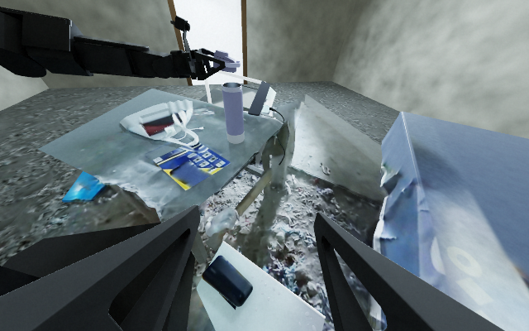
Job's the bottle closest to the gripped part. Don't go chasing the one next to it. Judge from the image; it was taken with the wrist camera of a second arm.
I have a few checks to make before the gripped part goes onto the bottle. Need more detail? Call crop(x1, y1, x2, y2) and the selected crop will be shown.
crop(170, 30, 270, 130)
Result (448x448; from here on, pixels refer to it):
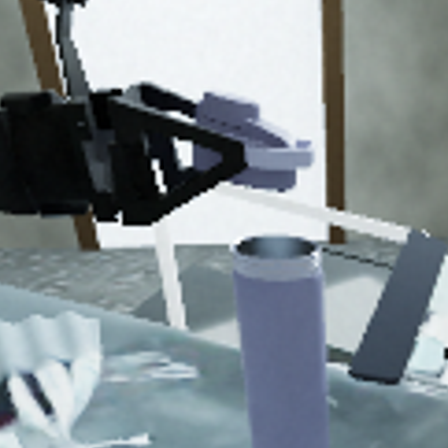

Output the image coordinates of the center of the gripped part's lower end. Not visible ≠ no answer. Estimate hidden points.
[244, 176]

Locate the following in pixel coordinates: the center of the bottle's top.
[276, 246]

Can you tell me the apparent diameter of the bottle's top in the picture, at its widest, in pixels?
90 px

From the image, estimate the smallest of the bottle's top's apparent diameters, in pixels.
25 px

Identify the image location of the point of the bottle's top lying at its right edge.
[320, 246]

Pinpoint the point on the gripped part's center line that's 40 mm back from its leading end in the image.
[249, 108]

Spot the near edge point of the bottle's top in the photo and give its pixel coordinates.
[277, 259]

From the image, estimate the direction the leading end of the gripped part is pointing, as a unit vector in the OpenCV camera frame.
[-0.23, 0.75, 0.62]

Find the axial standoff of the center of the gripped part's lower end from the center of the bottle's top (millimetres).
41.4 mm

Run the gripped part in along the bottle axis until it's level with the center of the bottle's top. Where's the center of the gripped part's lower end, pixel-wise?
[251, 241]

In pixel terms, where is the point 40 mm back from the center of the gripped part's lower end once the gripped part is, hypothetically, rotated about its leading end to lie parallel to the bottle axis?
[238, 106]

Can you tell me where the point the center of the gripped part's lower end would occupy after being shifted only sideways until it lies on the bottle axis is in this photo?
[271, 181]

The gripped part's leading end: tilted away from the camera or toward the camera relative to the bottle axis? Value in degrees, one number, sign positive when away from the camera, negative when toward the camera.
-0.3

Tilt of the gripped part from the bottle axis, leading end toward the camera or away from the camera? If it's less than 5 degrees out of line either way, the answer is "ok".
ok

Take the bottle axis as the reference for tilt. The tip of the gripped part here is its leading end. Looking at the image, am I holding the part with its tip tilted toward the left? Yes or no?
Yes
